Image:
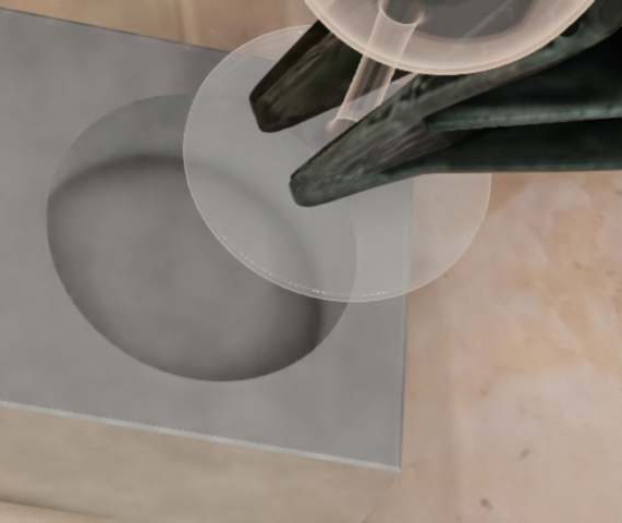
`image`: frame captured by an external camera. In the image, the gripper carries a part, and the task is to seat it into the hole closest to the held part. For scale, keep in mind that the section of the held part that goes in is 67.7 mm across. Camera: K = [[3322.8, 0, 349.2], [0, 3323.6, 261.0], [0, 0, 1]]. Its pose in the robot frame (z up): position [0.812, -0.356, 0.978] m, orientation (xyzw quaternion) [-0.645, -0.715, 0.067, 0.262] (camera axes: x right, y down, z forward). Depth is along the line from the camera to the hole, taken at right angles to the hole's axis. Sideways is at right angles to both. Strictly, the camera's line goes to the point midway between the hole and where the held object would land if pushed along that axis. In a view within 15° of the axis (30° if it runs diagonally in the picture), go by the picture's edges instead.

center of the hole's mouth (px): x=203, y=234
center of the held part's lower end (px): x=336, y=163
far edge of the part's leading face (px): x=402, y=51
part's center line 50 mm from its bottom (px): x=387, y=46
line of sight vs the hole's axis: 30 degrees
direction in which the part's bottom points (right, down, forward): [-0.21, 0.46, 0.87]
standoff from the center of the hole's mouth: 11.6 mm
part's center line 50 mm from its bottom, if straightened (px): x=406, y=51
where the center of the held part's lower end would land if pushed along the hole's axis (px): x=321, y=187

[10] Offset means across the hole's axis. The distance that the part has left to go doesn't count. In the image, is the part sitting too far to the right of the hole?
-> Yes

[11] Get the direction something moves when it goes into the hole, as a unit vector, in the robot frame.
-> [0.00, 0.00, -1.00]

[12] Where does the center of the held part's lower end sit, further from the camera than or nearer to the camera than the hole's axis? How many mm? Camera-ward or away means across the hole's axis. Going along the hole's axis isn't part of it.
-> further, 25.8 mm

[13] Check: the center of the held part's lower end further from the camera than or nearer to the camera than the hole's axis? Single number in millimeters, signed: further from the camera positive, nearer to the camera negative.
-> 25.8

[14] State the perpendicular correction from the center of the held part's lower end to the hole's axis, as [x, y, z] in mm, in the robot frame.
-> [16.5, -26.1, 0.0]

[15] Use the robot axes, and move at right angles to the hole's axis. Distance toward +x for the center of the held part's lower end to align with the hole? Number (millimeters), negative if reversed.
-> 16.5

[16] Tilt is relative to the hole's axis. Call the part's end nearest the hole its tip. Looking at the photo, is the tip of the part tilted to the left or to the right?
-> To the right.
